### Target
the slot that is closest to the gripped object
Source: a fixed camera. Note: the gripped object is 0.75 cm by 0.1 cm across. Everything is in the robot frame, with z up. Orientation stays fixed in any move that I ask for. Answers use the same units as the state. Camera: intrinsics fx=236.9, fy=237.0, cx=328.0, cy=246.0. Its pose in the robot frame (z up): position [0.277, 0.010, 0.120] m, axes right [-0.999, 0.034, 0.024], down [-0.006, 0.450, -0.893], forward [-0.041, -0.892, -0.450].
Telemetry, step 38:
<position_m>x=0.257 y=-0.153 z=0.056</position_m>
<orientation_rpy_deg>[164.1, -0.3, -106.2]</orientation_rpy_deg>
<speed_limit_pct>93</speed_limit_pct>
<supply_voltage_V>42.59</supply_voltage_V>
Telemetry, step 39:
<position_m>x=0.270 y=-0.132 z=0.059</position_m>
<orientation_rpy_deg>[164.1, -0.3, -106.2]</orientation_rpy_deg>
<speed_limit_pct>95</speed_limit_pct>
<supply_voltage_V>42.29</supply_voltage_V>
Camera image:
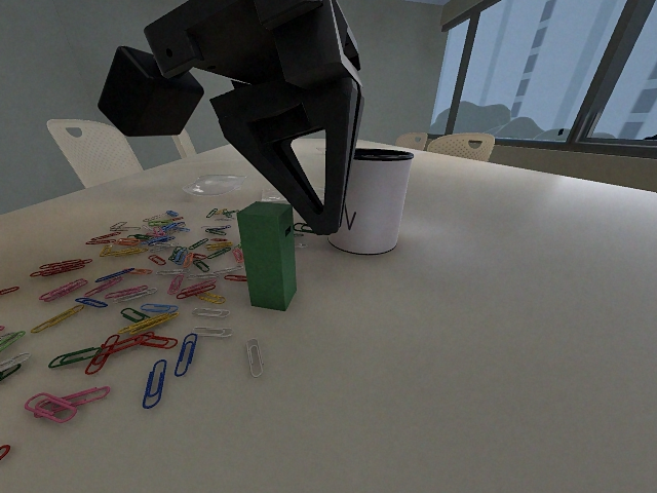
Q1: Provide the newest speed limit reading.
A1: 95%
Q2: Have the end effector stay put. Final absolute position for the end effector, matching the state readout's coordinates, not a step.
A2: x=0.270 y=-0.132 z=0.059
